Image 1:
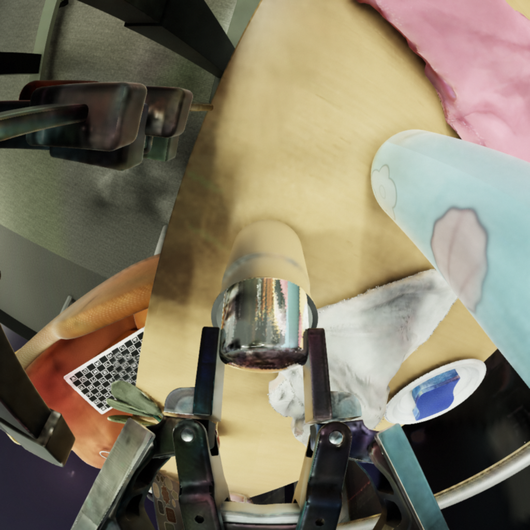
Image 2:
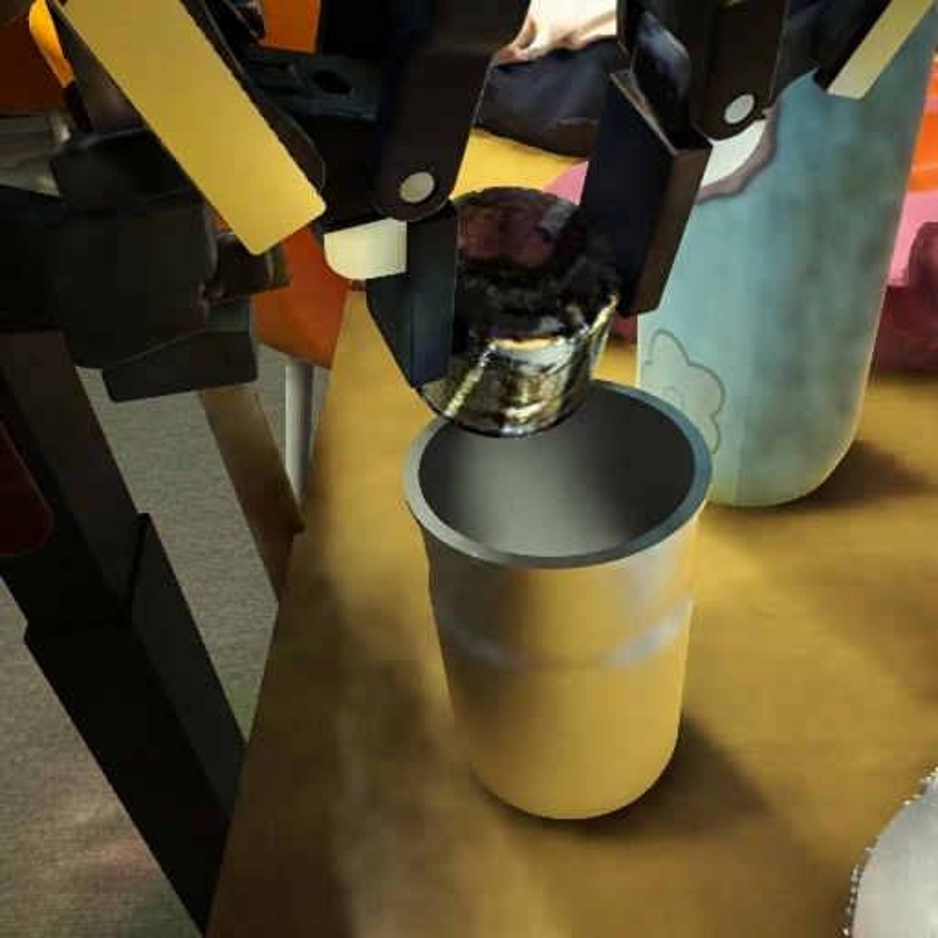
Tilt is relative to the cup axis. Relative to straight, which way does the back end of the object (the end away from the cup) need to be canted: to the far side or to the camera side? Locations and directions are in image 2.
Far side

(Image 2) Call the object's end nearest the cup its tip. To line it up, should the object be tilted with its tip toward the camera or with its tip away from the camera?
Tilt it 20° with its tip toward the camera.

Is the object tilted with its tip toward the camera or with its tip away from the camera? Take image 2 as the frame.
It's tilted 20° with its tip away from the camera.

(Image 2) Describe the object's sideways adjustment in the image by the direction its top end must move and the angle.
Left, 9°

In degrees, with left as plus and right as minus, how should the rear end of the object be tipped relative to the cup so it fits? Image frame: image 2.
+9°

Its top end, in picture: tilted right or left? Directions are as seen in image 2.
right

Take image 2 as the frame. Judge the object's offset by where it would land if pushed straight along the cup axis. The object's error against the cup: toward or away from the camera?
Away

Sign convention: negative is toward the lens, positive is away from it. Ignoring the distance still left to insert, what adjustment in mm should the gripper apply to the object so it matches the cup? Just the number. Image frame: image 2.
-21.8

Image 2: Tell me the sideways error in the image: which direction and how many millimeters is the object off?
Left, 9.2 mm
